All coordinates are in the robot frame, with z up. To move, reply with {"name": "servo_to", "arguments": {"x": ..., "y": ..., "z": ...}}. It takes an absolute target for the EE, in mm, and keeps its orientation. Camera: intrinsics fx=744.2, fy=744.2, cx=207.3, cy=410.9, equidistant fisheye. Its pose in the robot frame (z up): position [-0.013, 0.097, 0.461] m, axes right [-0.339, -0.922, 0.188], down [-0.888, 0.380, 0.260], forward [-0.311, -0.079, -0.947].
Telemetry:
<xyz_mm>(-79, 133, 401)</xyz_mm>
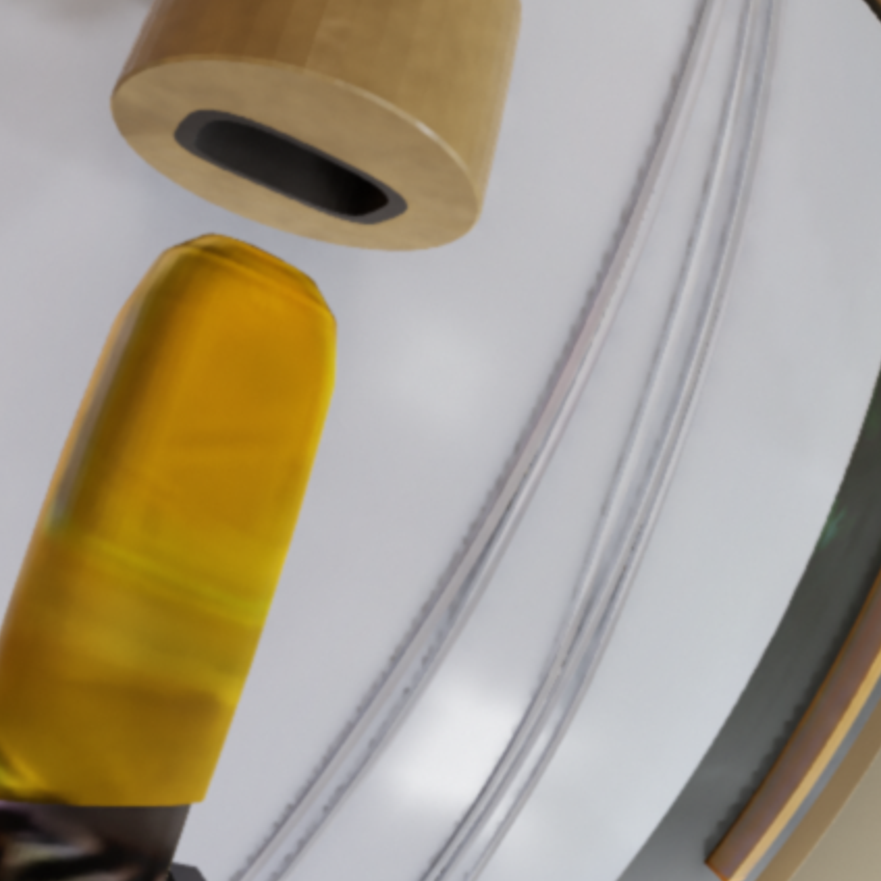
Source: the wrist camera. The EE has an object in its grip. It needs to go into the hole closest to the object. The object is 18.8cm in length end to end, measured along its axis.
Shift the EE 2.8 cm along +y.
{"name": "servo_to", "arguments": {"x": -79, "y": 161, "z": 401}}
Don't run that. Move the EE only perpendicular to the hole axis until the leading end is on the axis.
{"name": "servo_to", "arguments": {"x": -83, "y": 132, "z": 391}}
